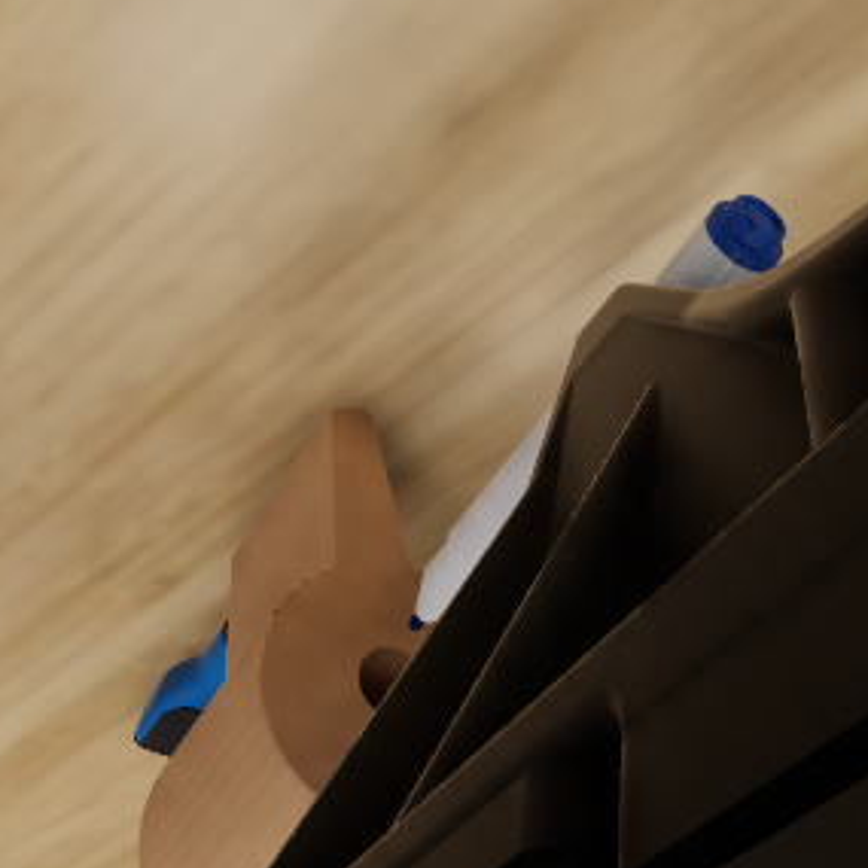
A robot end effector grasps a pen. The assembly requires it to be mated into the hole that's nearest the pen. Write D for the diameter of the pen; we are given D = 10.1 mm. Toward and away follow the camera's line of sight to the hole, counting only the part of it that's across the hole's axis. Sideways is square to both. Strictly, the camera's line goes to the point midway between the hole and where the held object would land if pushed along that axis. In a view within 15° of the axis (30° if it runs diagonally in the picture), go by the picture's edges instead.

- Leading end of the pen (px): x=413, y=626
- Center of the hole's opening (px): x=391, y=681
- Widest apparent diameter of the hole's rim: 73 px
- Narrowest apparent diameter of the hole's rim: 62 px
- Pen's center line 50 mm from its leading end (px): x=566, y=445
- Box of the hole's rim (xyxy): [358, 646, 424, 717]
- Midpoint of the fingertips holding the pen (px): x=643, y=326
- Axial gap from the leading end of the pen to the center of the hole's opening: 9 mm
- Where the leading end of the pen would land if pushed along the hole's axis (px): x=387, y=657
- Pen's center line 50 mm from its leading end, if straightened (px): x=573, y=431
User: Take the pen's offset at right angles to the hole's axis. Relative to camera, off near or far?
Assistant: Far
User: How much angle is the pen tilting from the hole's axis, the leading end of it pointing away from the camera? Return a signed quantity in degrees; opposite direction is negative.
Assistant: 4
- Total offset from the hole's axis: 4 mm
